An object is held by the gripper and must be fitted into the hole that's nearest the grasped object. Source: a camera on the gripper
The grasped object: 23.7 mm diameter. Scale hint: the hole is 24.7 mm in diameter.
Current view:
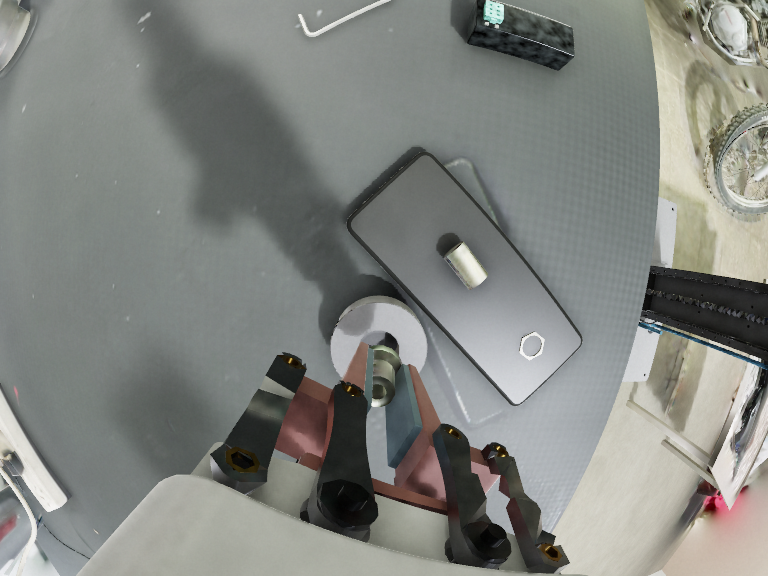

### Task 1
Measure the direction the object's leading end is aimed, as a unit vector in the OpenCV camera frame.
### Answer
[0.03, -0.19, 0.98]
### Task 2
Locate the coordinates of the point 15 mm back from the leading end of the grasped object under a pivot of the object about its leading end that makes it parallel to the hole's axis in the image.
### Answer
(379, 378)
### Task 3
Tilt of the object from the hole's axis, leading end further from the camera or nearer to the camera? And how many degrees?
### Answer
3° nearer
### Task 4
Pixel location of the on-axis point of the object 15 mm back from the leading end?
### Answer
(377, 379)
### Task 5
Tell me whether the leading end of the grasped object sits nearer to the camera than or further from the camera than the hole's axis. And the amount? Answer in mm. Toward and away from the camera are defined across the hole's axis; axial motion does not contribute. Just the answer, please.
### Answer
1.5 mm nearer
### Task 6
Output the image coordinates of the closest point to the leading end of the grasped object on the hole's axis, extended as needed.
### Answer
(379, 369)
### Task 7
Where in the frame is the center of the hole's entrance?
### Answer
(378, 350)
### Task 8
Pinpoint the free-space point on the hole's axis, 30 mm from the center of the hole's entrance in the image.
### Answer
(379, 368)
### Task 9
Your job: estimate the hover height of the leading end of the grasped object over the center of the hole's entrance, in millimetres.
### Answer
31.2
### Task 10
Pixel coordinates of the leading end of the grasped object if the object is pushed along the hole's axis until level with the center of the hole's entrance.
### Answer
(378, 347)
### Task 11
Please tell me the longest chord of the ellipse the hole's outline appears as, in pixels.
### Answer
42
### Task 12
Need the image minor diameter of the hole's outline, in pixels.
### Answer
38
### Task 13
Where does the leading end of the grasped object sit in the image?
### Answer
(379, 366)
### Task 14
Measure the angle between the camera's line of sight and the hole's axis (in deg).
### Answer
19
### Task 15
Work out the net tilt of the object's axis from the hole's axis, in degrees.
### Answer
4
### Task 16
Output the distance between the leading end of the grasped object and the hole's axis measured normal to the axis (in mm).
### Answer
1.5
